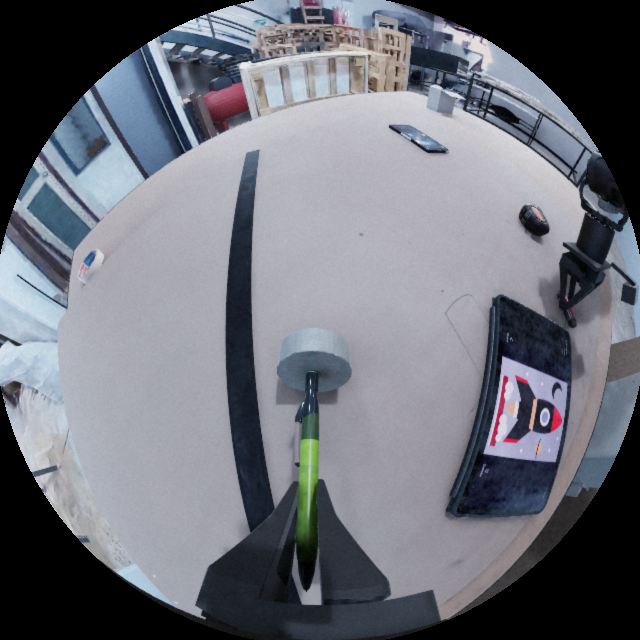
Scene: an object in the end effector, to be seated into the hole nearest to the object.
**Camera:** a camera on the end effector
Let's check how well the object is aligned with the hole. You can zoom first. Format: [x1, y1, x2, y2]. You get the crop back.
[260, 340, 360, 440]
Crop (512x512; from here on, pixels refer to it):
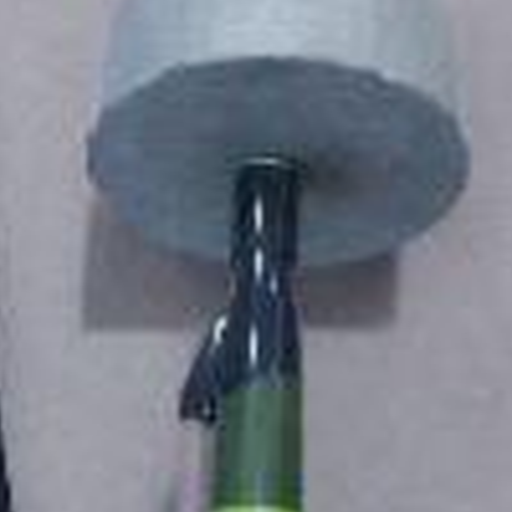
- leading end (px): (267,169)
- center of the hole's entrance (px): (277,176)
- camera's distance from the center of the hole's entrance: 17.0 cm
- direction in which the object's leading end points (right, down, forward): [0.01, -0.69, 0.72]
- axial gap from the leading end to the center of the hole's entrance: 0.1 mm
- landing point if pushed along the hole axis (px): (267,168)
